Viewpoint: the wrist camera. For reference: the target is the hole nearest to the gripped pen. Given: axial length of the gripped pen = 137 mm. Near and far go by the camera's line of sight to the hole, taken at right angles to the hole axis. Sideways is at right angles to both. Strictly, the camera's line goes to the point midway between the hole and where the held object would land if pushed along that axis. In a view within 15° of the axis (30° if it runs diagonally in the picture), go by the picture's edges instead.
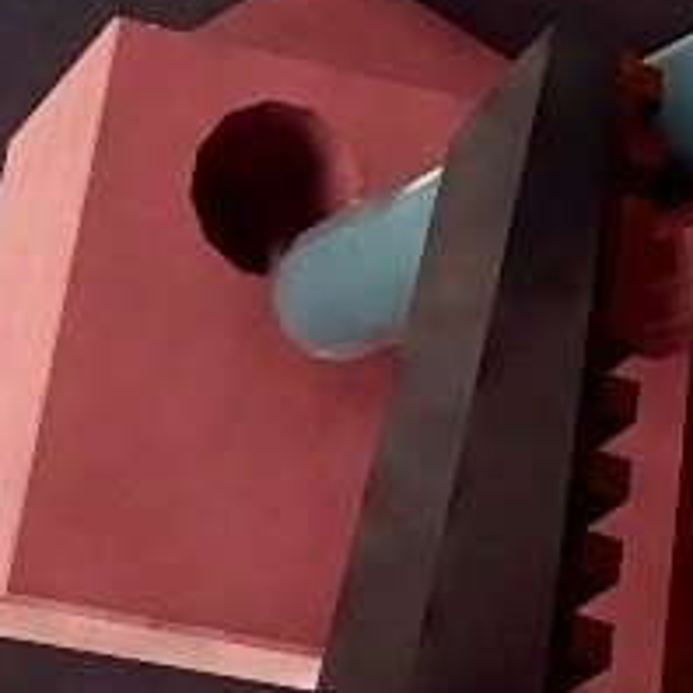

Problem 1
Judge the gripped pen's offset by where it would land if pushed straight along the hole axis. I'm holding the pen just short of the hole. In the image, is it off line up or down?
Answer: down
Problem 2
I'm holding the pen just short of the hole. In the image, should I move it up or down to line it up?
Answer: up
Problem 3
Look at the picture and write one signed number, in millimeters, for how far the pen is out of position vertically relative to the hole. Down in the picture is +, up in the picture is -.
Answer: +9.9 mm
